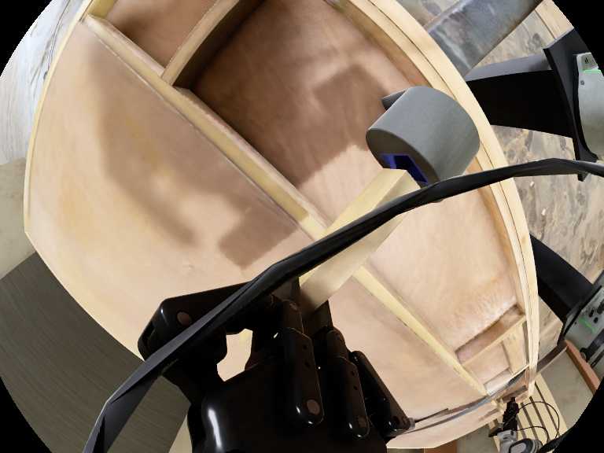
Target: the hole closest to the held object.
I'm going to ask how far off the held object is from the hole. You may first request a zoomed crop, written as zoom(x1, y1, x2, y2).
zoom(270, 100, 470, 300)
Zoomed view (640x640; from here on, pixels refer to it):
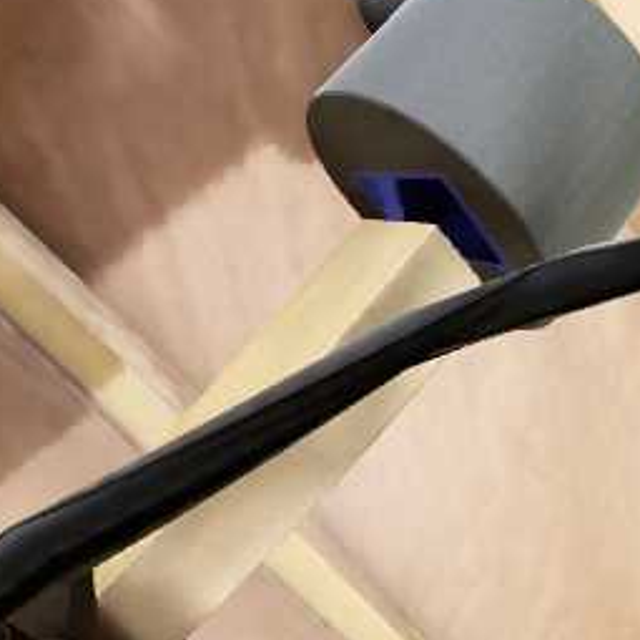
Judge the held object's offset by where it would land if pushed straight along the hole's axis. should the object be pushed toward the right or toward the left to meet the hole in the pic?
toward the left
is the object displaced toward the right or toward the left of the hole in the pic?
toward the right
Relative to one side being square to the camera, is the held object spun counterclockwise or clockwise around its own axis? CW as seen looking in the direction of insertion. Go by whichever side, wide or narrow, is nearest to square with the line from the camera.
clockwise
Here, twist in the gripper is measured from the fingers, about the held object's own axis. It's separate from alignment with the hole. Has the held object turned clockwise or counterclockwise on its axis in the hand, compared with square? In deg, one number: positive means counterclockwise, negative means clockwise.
-2
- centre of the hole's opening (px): [425, 217]
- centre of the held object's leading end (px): [424, 255]
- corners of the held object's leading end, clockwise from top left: [359, 217], [435, 222], [496, 299], [414, 280]
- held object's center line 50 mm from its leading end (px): [271, 429]
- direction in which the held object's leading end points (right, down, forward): [0.67, -0.74, -0.12]
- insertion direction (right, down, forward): [0.68, -0.72, -0.11]
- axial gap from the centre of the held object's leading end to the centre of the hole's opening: 0.6 cm
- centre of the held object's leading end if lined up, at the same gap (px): [409, 235]
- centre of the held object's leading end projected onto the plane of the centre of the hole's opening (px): [440, 236]
